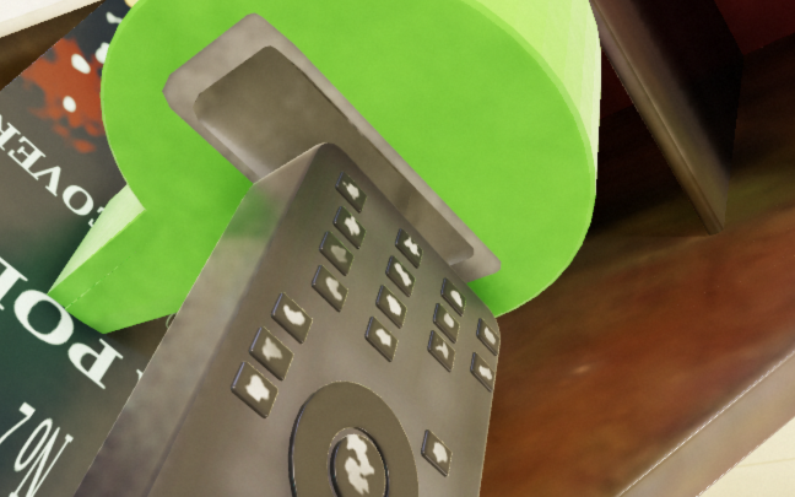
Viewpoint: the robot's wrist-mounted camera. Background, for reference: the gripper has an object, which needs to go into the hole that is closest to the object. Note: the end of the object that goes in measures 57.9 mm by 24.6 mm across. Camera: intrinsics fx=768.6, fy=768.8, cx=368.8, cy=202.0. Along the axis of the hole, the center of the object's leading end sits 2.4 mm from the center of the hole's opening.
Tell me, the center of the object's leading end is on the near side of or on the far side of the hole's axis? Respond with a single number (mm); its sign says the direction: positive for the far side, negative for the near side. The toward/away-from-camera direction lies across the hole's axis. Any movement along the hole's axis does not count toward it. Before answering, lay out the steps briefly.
Leading end at [380, 251], hole at [335, 182]
Gap along the axis ≈ 2.4 mm
Pushed straight in, it lands at [383, 243]
Its miss has a component of 41.8 px to the far side
Scale that way ≈ 3.31 px/mm
Offset = 41.8 / 3.31 = 12.6 mm
=> 12.6
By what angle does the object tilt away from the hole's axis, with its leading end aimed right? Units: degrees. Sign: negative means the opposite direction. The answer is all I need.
1
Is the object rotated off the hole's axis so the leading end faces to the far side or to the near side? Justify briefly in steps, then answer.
If it were straight, the object would be seen about 50° from end-on
It's seen about 45° from end-on
Its rear end leans 50 - 45 = 5° to the near side, so its leading end points to the far side
=> far side
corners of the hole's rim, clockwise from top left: [182, 105], [273, 40], [479, 254], [383, 290]
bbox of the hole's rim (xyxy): [182, 40, 479, 290]
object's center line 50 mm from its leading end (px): [310, 464]
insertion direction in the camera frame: [0.23, -0.69, 0.68]
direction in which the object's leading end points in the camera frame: [0.23, -0.63, 0.74]
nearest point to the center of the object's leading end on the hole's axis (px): [332, 191]
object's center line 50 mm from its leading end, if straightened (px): [311, 478]
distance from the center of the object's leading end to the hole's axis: 18.2 mm
